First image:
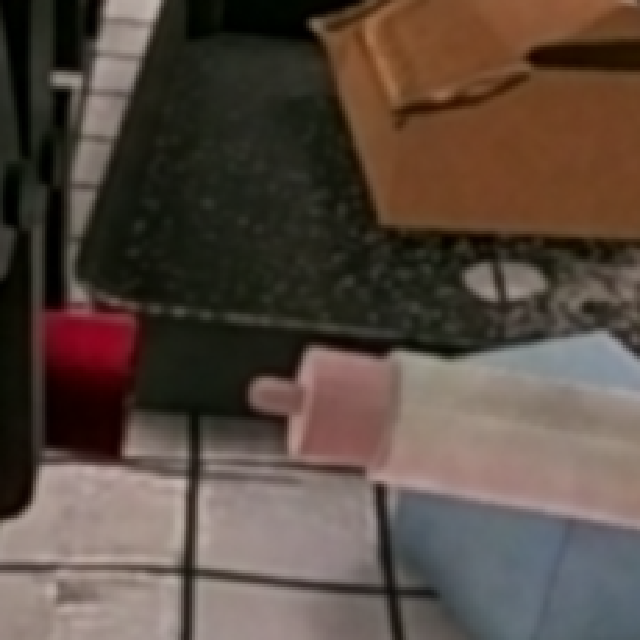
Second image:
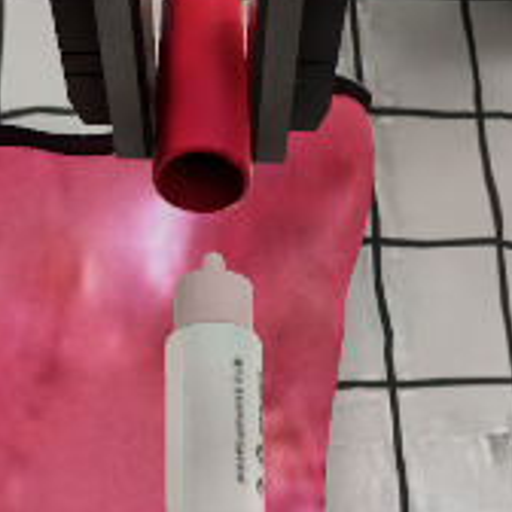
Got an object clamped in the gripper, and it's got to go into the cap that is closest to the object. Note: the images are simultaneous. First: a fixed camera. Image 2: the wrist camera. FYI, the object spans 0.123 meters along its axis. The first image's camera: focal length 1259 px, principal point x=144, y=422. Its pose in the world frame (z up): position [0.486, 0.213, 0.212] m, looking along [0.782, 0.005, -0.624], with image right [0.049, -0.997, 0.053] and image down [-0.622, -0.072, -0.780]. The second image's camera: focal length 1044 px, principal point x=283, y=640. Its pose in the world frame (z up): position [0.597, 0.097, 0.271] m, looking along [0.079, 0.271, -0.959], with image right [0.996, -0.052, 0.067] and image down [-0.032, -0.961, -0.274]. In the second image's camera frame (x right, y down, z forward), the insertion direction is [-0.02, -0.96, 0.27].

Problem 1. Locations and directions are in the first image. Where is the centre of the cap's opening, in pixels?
x=130, y=389
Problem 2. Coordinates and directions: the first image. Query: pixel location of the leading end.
x=249, y=391
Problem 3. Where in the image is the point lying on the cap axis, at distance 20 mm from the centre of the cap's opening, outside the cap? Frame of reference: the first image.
x=307, y=405
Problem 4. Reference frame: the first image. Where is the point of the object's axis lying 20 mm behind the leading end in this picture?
x=420, y=421
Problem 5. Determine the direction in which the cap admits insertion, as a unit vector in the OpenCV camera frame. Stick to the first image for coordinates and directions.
[-1.00, -0.09, 0.03]
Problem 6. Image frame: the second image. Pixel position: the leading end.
x=212, y=253
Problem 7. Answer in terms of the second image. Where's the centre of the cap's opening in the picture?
x=201, y=182
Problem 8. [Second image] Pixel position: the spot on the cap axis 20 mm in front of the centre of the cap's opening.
x=201, y=288
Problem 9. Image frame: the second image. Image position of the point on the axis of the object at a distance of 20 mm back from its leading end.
x=214, y=370
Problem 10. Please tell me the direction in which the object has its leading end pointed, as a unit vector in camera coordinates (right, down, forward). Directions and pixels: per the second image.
[-0.02, -0.99, 0.16]
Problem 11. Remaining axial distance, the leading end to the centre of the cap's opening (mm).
13 mm
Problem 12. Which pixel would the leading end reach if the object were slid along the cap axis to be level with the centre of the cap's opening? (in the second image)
x=212, y=183
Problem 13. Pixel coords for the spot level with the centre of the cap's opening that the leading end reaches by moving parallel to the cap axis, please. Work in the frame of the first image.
x=131, y=380
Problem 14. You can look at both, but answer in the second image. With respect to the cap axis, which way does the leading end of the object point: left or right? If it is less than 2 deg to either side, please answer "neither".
neither
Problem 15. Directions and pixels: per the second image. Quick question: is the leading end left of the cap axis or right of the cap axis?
right
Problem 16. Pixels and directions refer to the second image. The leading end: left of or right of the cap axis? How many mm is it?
right, 2 mm
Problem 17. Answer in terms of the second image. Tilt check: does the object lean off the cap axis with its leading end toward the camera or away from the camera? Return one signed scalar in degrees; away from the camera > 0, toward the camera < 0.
-6
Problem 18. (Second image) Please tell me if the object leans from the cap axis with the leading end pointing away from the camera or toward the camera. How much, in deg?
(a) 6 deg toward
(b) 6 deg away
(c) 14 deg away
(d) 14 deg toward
a
